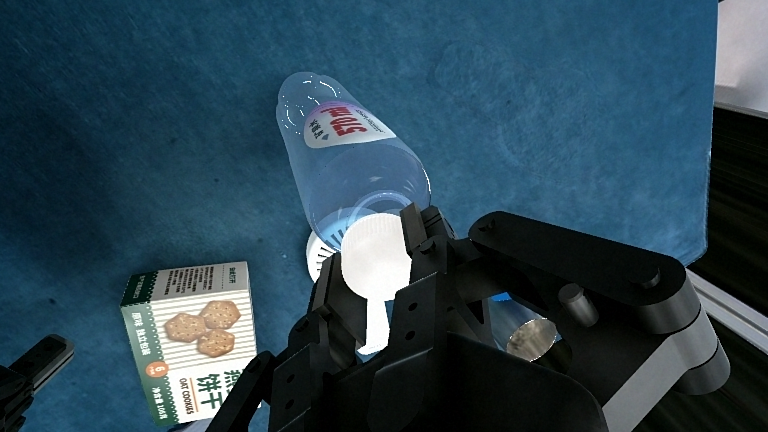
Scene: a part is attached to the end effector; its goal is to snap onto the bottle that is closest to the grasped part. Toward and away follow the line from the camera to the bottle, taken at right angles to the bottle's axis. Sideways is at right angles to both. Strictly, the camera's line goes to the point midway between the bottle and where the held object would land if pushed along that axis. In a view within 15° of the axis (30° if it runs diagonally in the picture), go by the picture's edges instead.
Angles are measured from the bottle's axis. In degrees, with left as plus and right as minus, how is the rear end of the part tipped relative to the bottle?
+12°
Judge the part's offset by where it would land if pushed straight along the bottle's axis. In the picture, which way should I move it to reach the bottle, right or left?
right
